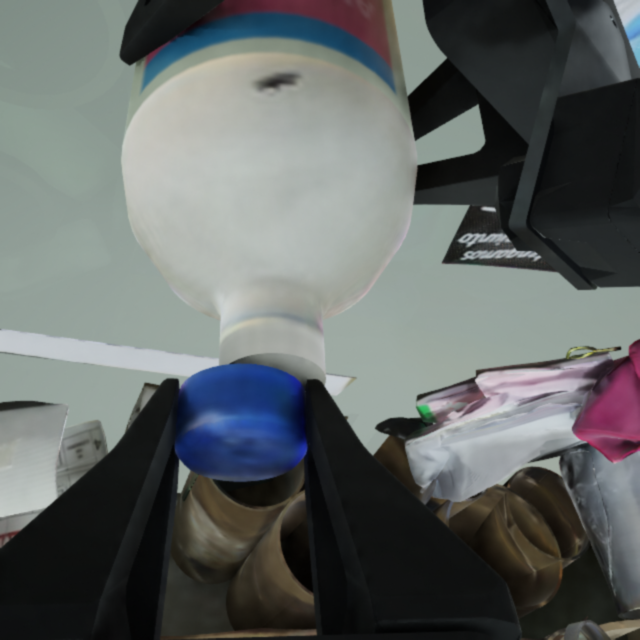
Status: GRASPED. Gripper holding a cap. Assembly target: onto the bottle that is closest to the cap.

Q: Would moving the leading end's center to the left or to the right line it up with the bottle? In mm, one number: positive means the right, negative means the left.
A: +7
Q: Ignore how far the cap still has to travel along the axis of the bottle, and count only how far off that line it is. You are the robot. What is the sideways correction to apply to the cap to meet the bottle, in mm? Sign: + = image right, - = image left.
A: +7 mm
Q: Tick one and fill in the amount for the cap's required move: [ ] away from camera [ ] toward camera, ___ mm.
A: Toward camera, 3 mm
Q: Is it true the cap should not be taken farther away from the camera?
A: Yes
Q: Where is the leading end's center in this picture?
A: (242, 396)
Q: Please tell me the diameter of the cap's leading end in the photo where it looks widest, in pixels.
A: 126
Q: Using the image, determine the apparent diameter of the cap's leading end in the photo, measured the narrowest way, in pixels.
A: 61
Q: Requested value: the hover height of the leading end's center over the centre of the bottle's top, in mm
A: 2
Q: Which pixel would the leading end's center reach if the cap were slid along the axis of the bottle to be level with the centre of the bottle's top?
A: (242, 388)
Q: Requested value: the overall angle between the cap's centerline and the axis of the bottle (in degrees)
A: 0
